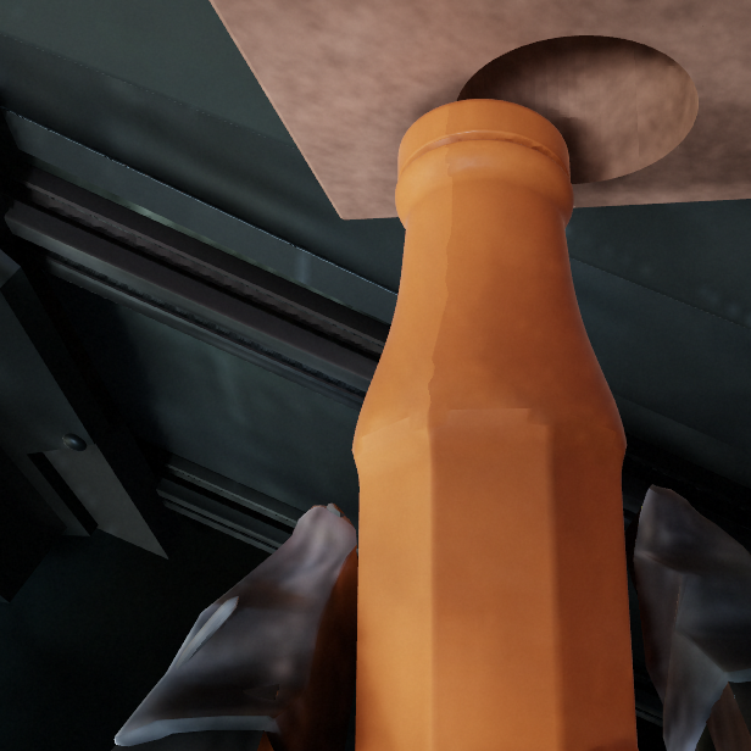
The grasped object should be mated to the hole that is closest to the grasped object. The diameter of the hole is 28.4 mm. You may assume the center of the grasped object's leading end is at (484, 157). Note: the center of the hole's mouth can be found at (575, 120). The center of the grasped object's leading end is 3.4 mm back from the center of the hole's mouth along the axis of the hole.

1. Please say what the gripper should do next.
Tilt the grasped object's back end 7.3 degrees away from the viewer, pivoting on its leading end. Move the grasped object 11 mm to the right. Then push it straight in.
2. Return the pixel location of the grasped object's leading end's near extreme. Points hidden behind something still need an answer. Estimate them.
(476, 93)
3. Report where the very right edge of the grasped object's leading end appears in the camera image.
(568, 154)
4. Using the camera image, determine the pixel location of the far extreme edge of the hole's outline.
(571, 184)
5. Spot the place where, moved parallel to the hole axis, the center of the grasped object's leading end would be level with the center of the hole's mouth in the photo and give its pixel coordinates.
(483, 130)
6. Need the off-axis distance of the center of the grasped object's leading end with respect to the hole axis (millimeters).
11
